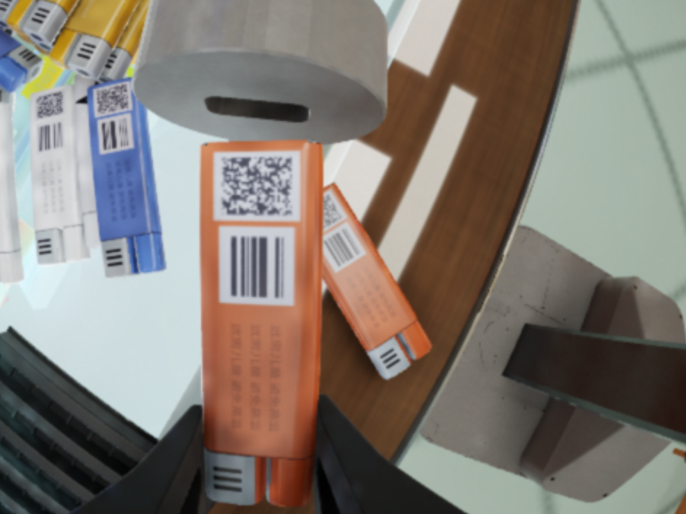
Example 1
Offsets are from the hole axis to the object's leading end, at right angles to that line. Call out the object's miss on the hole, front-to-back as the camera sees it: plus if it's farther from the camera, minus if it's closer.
-18 mm

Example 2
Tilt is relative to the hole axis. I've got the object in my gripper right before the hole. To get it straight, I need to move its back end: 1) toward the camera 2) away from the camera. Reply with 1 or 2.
1

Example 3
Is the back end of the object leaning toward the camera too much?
No

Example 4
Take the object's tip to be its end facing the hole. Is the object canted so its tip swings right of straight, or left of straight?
Left

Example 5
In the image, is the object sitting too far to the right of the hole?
Yes
